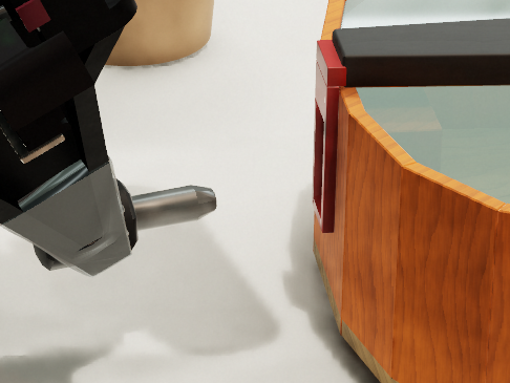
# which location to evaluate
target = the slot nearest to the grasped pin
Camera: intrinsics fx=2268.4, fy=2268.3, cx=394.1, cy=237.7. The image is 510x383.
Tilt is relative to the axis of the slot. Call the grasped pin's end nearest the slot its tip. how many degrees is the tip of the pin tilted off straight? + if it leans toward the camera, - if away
-10°

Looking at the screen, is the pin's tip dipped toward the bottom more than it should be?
No

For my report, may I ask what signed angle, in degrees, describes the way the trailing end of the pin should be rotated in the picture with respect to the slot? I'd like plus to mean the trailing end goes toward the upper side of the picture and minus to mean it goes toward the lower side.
+7°

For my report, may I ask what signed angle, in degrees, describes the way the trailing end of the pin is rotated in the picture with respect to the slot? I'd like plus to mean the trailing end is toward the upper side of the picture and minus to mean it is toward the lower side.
-7°

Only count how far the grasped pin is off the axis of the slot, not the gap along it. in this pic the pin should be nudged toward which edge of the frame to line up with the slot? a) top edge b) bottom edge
a
